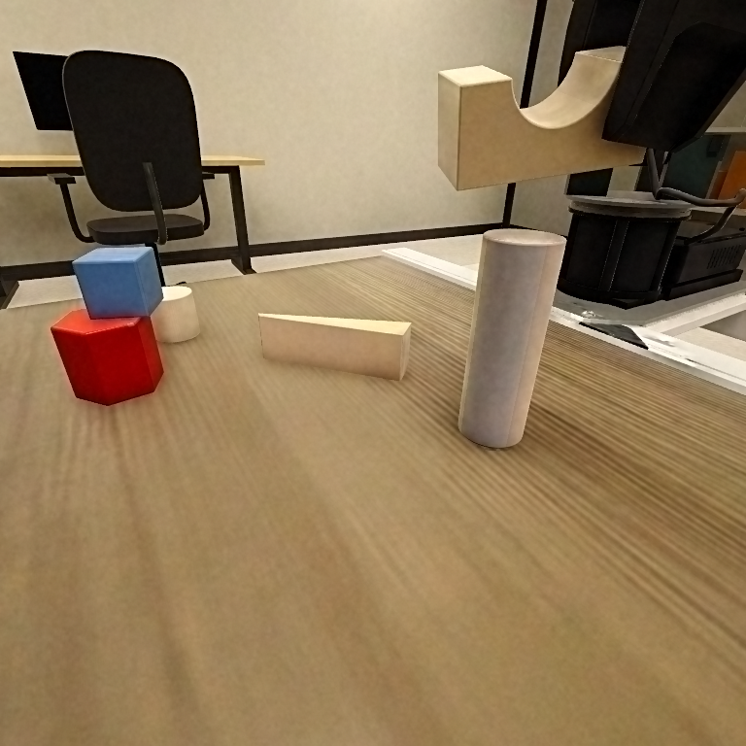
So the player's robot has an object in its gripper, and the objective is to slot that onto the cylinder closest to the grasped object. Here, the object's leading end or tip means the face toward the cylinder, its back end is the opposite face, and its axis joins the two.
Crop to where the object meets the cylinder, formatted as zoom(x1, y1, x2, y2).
zoom(350, 0, 650, 300)
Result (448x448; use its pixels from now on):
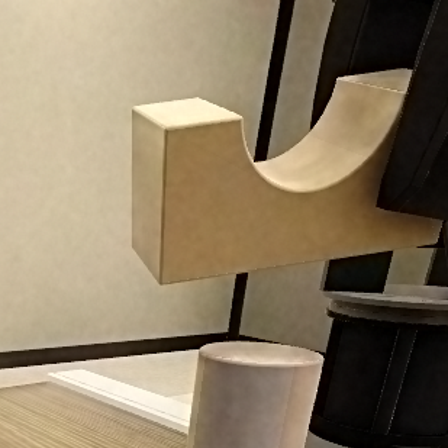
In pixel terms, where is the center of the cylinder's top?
(260, 350)
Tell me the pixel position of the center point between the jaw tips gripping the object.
(387, 204)
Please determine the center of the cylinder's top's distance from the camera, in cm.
17.5 cm
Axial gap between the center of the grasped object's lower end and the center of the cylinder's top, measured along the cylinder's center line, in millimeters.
23 mm
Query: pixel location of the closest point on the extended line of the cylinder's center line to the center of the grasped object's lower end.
(279, 246)
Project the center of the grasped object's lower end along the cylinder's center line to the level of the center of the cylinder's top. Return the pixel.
(255, 348)
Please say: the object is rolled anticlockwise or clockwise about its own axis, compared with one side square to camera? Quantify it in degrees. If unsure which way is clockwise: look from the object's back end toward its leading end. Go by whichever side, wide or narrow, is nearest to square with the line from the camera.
anticlockwise, 24°
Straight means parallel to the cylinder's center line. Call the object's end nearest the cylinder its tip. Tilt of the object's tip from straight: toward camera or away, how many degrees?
Away, 15°
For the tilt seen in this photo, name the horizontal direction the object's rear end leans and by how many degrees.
Left, 2°
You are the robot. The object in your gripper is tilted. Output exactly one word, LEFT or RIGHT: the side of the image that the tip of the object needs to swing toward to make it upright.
LEFT
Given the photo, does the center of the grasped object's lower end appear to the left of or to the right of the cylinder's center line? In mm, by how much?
left, 1 mm
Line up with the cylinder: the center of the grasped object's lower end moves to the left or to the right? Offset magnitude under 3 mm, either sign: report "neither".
neither
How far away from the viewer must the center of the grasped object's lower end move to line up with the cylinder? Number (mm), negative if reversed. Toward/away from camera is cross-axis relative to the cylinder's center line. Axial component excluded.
-3
